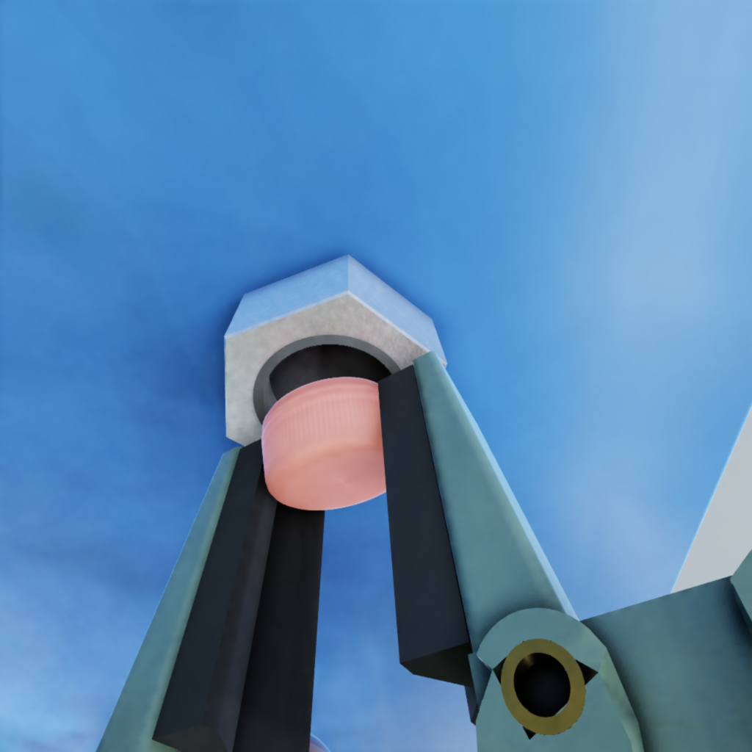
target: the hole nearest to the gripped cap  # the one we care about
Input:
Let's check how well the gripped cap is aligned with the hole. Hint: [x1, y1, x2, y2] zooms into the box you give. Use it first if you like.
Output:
[230, 270, 490, 530]
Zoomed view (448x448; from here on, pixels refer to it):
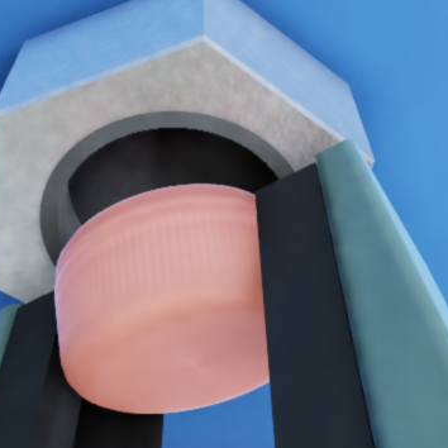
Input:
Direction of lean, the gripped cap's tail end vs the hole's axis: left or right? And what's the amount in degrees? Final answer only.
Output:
Right, 12°
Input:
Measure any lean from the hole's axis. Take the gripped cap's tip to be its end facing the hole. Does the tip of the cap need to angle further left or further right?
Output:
Further right
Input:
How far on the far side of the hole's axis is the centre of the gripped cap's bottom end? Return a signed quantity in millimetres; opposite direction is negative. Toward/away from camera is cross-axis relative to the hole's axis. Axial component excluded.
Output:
-2.1
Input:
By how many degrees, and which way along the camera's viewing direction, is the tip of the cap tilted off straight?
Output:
17° toward the camera
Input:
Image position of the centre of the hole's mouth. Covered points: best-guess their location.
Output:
[176, 228]
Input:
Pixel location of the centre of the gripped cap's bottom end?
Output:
[173, 251]
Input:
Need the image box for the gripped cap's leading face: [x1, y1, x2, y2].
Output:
[54, 177, 285, 311]
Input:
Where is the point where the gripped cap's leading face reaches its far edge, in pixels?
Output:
[164, 310]
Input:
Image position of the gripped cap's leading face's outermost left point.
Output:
[55, 268]
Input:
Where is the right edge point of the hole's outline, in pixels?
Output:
[291, 233]
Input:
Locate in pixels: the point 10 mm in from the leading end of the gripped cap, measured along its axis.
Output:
[189, 325]
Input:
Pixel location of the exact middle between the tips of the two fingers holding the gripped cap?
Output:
[206, 304]
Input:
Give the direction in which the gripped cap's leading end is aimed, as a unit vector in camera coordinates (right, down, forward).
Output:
[-0.24, -0.77, 0.59]
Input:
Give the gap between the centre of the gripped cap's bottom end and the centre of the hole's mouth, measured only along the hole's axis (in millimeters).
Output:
7.2 mm
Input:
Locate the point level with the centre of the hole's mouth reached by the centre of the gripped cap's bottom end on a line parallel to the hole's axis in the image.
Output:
[175, 215]
